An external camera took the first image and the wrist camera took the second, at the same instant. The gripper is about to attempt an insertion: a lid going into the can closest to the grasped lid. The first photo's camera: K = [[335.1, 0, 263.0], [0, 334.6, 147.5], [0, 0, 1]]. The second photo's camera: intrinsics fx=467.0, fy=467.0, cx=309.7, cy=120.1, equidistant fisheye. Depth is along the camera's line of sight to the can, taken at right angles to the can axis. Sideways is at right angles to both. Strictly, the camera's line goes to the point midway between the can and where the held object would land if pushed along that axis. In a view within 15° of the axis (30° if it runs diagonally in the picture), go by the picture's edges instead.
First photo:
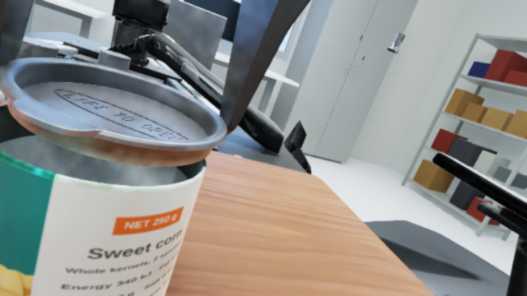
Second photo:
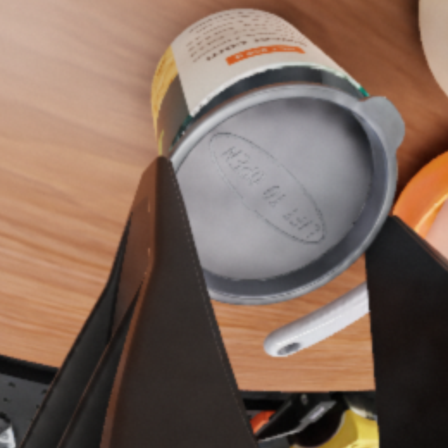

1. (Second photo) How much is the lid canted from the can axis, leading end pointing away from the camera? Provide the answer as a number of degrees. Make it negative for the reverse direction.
2.6
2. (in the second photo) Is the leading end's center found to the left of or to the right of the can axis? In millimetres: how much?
Left, 4.2 mm
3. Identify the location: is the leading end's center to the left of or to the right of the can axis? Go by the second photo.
Left
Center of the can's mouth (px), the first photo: (108, 137)
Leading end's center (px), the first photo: (122, 120)
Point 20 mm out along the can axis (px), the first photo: (123, 76)
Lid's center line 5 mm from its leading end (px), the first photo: (126, 106)
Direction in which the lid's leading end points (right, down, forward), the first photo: [-0.36, 0.88, 0.30]
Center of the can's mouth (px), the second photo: (281, 174)
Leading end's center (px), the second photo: (273, 193)
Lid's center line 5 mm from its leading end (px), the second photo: (279, 203)
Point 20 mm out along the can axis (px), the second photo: (307, 219)
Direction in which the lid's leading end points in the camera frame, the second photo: [-0.38, -0.39, 0.84]
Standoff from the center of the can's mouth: 5.5 mm
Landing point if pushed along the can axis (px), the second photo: (267, 182)
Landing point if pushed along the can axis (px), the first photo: (118, 136)
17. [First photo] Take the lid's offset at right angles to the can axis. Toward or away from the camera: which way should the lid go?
Toward the camera
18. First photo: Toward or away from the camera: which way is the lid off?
Away from the camera
